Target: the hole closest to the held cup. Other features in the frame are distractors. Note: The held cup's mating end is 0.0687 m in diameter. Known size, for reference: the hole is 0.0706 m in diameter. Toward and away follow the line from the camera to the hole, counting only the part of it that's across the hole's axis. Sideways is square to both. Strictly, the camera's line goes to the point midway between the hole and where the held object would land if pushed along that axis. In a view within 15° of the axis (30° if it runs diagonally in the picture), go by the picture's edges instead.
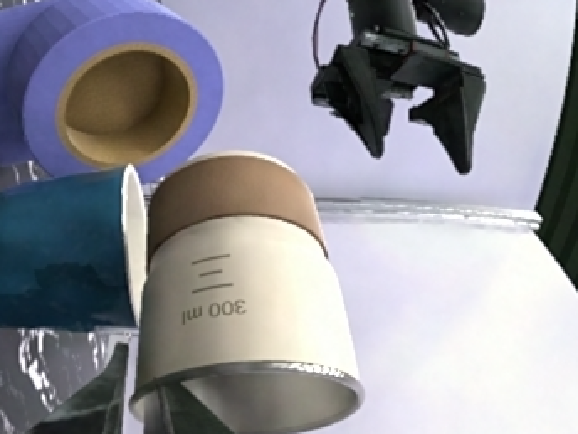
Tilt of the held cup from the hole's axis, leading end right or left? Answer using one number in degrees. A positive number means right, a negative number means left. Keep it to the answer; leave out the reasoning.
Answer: 21.9
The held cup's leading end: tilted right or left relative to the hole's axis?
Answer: Right
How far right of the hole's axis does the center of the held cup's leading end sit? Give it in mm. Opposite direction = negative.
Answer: 10
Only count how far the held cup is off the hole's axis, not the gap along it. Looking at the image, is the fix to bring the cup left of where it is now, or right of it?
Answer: The fix is to bring it left.
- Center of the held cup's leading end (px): (229, 205)
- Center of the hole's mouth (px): (129, 110)
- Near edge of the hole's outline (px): (90, 67)
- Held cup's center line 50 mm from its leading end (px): (241, 314)
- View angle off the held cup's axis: 49.4°
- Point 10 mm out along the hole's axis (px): (136, 118)
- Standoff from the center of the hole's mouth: 89 mm
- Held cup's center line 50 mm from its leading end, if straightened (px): (293, 299)
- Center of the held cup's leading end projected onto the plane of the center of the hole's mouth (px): (146, 102)
